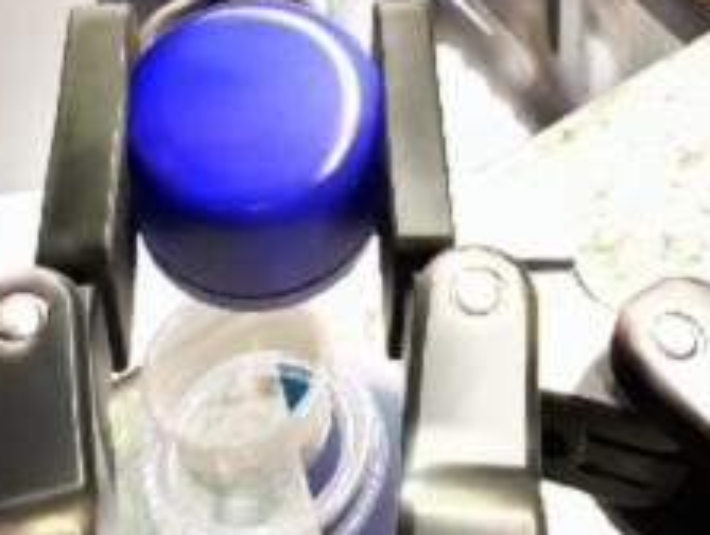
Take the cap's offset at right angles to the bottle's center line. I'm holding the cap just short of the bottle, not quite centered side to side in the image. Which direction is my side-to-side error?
Rightward.
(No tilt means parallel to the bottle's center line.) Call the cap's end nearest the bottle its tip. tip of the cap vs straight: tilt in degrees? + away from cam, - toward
+10°
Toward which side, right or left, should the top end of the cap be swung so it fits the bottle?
left
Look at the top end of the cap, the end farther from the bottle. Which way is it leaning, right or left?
Right
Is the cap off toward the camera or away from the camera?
away from the camera
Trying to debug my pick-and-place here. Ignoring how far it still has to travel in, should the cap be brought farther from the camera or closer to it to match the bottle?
Closer
